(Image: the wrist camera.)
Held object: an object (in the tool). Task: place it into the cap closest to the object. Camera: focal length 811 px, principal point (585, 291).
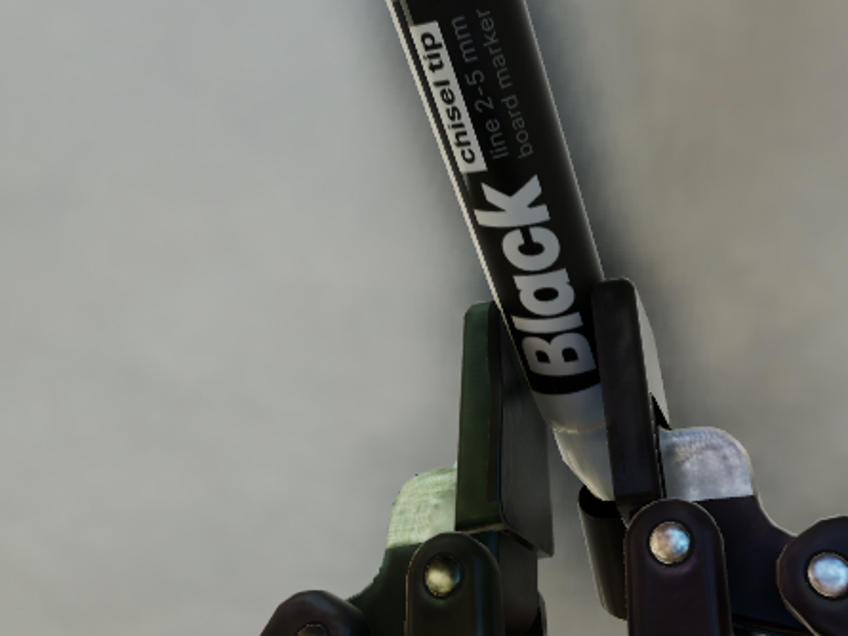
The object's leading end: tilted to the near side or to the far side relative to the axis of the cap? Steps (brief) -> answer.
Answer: If it were straight, the object would be seen about 52° from end-on
It's seen about 50° from end-on
Its rear end leans 52 - 50 = 2° to the near side, so its leading end points to the far side
=> far side
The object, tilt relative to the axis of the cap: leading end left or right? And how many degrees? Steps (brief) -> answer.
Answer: Leading end at (613, 484)
50 mm back along its center line: (536, 248)
If it were straight, that would be at (543, 240)
The difference has a component of 9.0 px left
At about 6.31 px/mm, that's 9.0 / 6.31 = 1.4 mm
Its rear end leans asin(1.4 / 50) = 2° that way, so its leading end points right
=> 2° right
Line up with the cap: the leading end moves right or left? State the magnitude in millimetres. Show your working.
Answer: Leading end at (613, 484), cap at (617, 491)
Gap along the axis ≈ 1.8 mm
Pushed straight in, it lands at (615, 492)
Its miss has a component of 1.7 px left
Scale that way ≈ 5.37 px/mm
Offset = 1.7 / 5.37 = 0.3 mm
=> 0.3 mm right
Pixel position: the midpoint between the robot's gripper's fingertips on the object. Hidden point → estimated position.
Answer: (563, 317)
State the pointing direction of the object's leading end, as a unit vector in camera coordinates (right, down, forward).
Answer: [0.26, 0.85, 0.45]
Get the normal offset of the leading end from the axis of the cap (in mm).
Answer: 0.4
